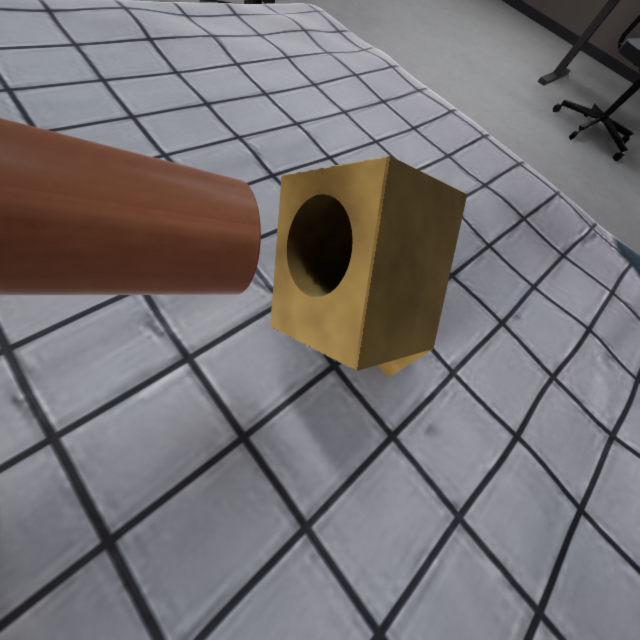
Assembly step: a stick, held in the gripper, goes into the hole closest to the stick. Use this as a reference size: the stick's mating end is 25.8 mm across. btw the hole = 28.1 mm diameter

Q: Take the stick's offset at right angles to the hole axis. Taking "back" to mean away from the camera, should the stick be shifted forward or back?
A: forward
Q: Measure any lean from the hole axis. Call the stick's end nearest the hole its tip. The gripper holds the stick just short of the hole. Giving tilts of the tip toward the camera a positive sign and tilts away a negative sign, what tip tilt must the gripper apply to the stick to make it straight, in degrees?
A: -3°
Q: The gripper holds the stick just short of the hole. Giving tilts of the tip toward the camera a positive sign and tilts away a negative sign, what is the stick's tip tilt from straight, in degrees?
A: +3°
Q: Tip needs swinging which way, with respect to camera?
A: Away from the camera.
